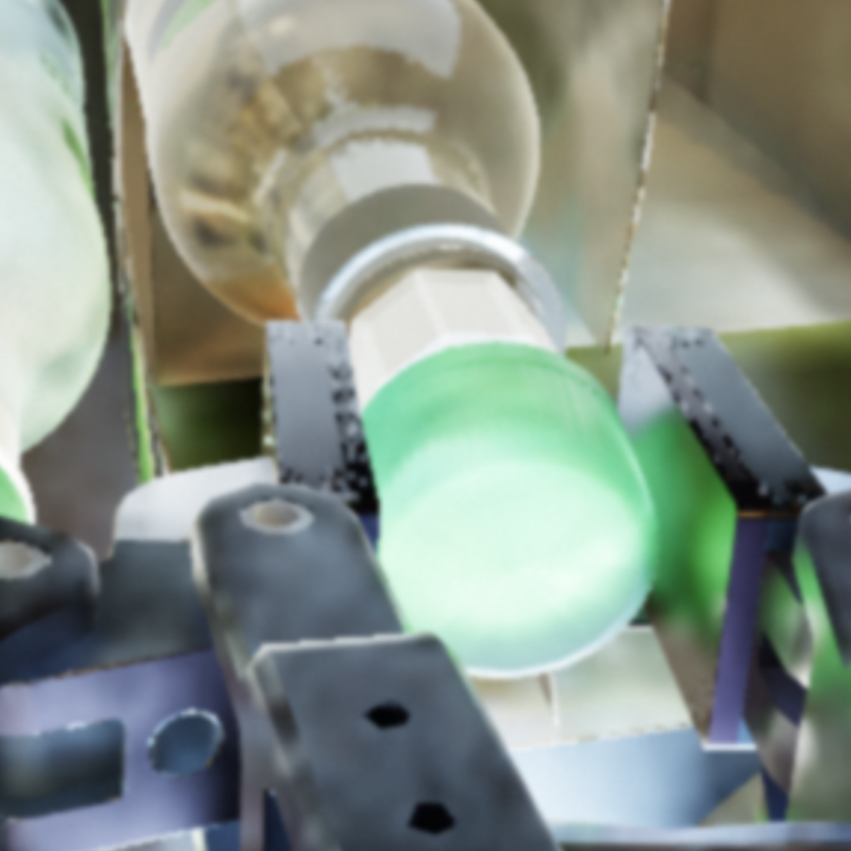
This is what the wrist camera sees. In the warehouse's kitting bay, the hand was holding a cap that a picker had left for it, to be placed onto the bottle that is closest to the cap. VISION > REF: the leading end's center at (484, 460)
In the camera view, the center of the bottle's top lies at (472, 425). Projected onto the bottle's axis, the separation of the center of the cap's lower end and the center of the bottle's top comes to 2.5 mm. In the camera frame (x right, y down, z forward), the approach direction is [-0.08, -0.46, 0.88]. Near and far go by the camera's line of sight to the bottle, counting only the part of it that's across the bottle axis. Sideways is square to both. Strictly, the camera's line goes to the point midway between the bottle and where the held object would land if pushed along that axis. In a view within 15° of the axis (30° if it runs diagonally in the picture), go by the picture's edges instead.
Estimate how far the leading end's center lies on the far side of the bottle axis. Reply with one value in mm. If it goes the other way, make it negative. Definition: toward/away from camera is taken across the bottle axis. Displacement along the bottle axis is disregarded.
2.4

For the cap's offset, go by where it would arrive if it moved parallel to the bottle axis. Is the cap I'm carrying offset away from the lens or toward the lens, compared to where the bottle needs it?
It's offset away from the lens.

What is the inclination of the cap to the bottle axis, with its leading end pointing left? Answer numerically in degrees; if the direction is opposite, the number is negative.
-6

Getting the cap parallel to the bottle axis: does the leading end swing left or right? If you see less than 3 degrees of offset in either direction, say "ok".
Left

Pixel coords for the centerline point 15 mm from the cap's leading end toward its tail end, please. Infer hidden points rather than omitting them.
(509, 556)

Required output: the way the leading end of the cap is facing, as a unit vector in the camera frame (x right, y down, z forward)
[0.02, -0.49, 0.87]

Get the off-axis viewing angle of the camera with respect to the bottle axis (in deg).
33 degrees

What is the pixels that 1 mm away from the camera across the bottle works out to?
9.0

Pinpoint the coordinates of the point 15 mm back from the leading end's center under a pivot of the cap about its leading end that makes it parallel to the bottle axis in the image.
(527, 552)

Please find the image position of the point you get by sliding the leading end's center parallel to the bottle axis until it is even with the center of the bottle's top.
(478, 446)
